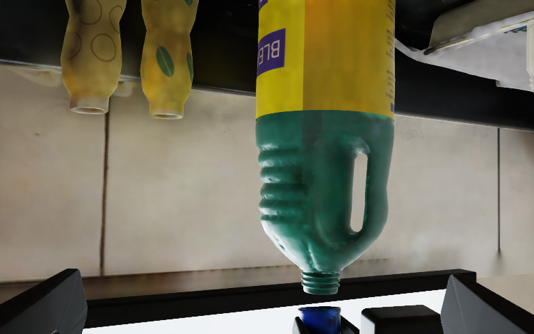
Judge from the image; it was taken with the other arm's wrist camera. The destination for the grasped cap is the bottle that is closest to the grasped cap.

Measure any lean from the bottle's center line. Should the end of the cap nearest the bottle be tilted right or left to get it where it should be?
right

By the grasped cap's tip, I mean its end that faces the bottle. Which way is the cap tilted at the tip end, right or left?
Left

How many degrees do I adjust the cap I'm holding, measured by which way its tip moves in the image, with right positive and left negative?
4°

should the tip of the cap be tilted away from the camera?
no
